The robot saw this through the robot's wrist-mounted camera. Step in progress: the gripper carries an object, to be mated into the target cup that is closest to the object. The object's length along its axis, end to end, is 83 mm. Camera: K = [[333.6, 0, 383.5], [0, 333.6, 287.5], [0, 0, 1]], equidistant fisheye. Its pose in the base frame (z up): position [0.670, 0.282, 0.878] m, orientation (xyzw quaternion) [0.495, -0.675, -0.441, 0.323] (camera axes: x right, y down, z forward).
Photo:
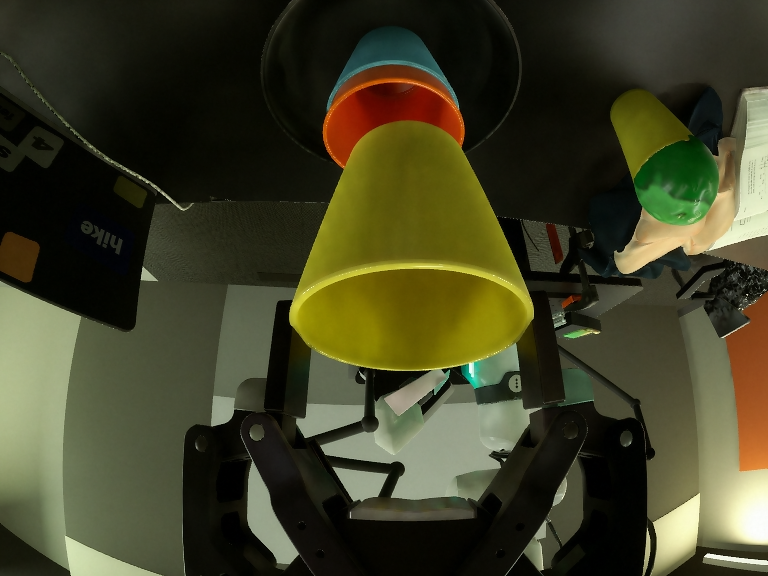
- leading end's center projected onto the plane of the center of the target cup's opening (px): [404, 126]
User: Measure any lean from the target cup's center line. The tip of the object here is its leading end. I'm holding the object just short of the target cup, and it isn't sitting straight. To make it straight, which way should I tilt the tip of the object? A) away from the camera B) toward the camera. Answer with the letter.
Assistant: B
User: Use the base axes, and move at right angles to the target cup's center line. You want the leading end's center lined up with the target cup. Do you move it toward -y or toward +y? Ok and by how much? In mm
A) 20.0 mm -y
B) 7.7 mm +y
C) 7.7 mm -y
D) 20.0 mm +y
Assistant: B
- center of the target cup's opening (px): [393, 137]
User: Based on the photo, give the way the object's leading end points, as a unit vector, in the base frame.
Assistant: [-0.14, 0.02, -0.99]
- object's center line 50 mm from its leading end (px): [410, 252]
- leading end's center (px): [407, 168]
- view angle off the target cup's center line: 40.5°
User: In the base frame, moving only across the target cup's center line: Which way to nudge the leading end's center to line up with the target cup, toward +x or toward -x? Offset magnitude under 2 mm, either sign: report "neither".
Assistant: -x
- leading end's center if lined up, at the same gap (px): [395, 180]
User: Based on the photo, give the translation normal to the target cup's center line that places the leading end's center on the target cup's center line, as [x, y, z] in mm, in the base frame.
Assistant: [-6.4, 7.7, 0.0]
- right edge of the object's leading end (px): [465, 168]
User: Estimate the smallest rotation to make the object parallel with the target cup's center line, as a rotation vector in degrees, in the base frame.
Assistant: [-1, -8, 0]
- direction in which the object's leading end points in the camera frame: [0.02, -0.85, 0.52]
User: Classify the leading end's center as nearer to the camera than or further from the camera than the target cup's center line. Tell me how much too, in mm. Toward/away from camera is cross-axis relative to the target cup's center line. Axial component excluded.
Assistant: nearer, 8.1 mm
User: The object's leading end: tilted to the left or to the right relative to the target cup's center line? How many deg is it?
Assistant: right, 0.8°
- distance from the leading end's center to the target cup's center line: 10.1 mm
